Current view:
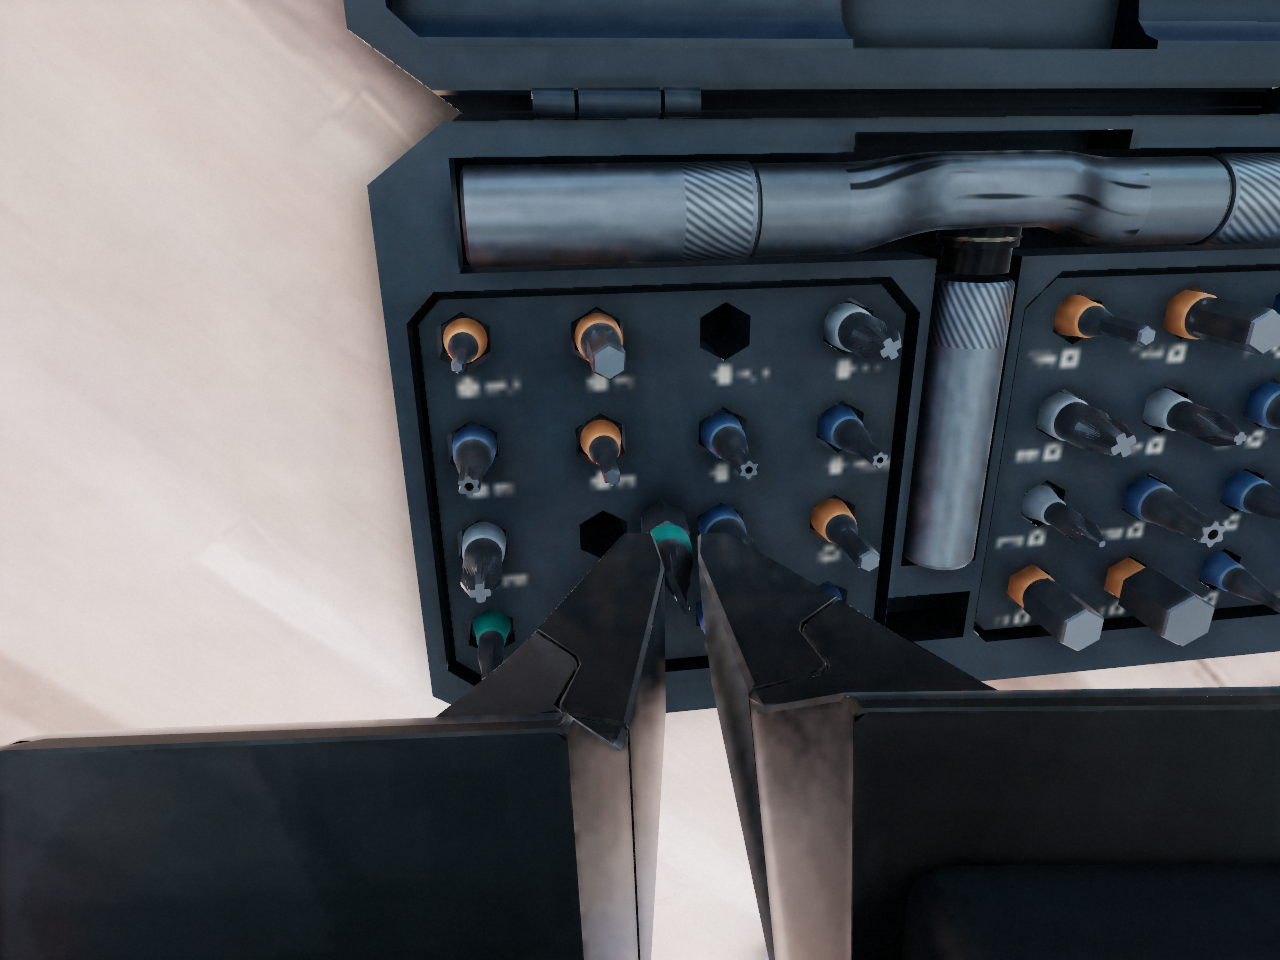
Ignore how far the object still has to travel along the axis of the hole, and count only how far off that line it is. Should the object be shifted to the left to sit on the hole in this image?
Yes
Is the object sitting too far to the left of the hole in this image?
No
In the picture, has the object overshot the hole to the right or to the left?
It has overshot to the right.
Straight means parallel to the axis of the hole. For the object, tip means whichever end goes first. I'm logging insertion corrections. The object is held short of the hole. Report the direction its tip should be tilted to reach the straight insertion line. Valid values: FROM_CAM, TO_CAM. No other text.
TO_CAM
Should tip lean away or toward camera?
toward
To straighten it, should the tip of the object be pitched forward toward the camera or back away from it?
The tip should be pitched forward toward the camera.
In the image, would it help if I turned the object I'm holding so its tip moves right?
No
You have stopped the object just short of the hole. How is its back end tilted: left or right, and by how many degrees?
Left, 3°
